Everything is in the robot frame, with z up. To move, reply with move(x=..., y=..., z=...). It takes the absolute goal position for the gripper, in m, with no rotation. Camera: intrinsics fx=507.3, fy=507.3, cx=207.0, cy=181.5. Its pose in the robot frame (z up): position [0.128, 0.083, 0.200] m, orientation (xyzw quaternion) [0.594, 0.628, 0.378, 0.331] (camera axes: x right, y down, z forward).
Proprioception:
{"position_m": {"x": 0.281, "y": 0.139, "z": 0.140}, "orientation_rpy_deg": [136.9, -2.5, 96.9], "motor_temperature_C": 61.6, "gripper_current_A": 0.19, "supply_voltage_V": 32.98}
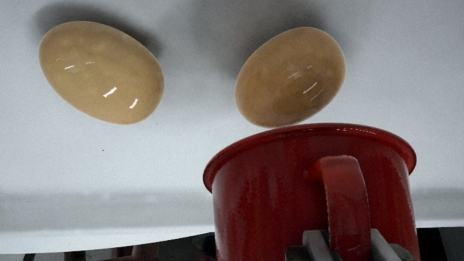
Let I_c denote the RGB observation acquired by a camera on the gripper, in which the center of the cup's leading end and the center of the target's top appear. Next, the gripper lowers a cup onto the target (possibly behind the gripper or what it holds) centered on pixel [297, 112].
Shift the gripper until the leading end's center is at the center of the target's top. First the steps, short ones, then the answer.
Now at {"x": 0.281, "y": 0.139, "z": 0.140}
Move by {"x": 0.004, "y": 0.002, "z": -0.035}
x: 0.281 + 0.004 = 0.285
y: 0.139 + 0.002 = 0.141
z: 0.140 - 0.035 = 0.105
Answer: move(x=0.285, y=0.141, z=0.105)
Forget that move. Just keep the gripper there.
move(x=0.281, y=0.139, z=0.140)
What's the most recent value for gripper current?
0.19 A
